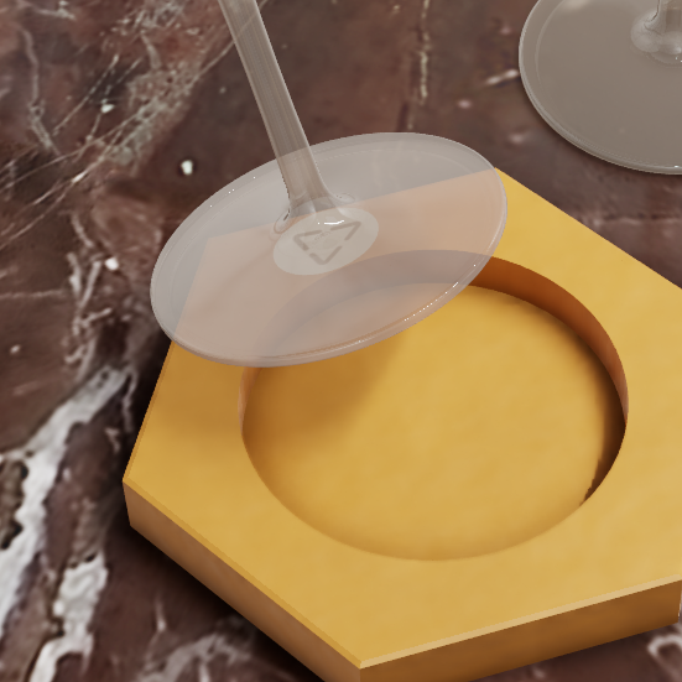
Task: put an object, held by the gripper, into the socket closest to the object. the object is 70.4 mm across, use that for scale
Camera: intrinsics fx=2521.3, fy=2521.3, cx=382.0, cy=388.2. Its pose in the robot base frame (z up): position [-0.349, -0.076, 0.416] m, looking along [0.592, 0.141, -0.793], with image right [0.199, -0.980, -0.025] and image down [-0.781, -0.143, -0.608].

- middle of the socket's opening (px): (432,397)
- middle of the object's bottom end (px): (328,248)
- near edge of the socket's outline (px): (441,560)
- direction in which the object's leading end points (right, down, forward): [0.28, 0.76, 0.59]
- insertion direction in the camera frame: [0.03, 0.61, 0.79]
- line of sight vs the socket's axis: 37°
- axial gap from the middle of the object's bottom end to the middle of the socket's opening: 20 mm
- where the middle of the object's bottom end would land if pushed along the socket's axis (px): (332,314)
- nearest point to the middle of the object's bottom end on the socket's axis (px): (431,333)
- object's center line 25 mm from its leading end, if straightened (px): (322,159)

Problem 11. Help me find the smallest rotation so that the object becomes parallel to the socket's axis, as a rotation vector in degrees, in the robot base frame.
[18, -11, 0]

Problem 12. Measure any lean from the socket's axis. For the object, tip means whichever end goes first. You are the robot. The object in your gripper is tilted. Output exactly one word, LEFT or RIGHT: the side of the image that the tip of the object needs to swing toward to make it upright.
LEFT

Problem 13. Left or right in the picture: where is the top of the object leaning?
Left

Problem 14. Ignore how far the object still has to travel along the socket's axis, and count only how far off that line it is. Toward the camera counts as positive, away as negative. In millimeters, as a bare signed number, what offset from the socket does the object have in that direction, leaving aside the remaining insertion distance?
-22

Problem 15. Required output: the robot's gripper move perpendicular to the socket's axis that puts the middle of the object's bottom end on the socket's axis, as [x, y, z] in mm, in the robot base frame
[-16.6, -23.1, 0.0]

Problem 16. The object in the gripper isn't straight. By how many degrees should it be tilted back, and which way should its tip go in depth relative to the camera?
15°, tip away from the camera

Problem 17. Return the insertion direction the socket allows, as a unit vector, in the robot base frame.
[0.00, 0.00, -1.00]

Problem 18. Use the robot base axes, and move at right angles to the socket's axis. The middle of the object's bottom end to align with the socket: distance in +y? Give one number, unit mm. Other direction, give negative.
-23
